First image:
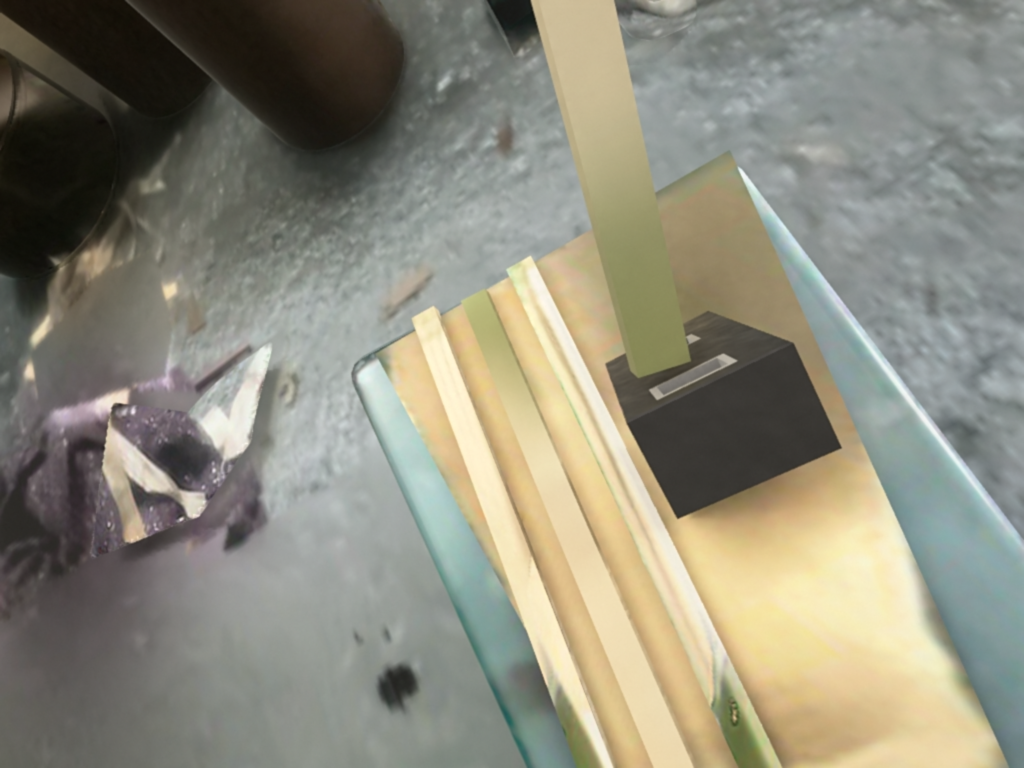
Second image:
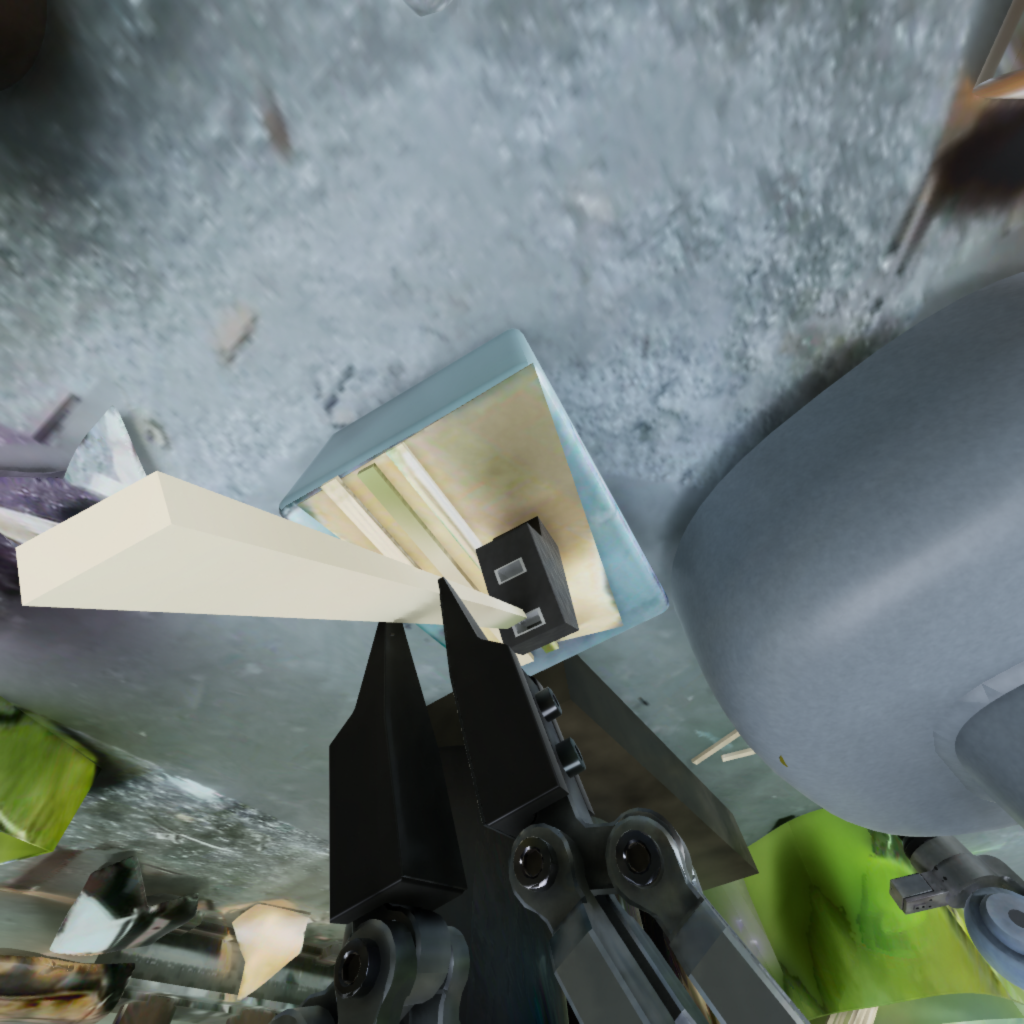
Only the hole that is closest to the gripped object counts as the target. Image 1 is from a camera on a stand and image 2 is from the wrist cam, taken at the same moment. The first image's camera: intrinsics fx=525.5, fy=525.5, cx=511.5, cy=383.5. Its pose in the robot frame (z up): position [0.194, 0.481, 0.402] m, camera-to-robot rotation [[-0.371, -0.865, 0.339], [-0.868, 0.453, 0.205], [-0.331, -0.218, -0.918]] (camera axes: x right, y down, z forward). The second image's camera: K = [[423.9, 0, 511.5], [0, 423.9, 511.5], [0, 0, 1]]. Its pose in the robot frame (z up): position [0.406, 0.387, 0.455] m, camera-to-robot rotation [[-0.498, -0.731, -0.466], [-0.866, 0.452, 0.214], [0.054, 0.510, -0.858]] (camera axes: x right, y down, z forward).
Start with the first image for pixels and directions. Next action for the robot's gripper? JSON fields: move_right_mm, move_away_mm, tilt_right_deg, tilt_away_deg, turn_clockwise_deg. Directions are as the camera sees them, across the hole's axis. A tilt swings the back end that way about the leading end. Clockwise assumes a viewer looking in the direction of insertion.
{"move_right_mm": 5.9, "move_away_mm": -3.0, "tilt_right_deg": -12, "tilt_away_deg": 12, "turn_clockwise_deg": 7}
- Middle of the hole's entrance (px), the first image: (690, 376)
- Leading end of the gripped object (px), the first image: (660, 367)
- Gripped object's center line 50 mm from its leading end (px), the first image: (614, 179)
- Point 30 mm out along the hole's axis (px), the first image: (639, 273)
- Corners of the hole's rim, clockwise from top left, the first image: (656, 387), (718, 357), (728, 363), (662, 395)
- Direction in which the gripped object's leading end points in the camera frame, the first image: [0.32, 0.85, 0.41]
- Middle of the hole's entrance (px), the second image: (527, 622)
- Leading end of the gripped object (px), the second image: (514, 619)
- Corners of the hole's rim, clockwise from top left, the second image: (513, 621), (537, 609), (542, 623), (517, 634)
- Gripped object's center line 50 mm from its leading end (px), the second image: (500, 616)
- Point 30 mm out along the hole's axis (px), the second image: (507, 613)
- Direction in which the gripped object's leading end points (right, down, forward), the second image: [0.16, 0.27, 0.95]
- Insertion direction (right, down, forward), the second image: [0.41, 0.39, 0.83]
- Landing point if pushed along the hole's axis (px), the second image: (517, 620)
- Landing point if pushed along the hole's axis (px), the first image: (668, 382)
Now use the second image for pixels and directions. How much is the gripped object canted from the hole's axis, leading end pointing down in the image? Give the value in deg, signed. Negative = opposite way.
-2
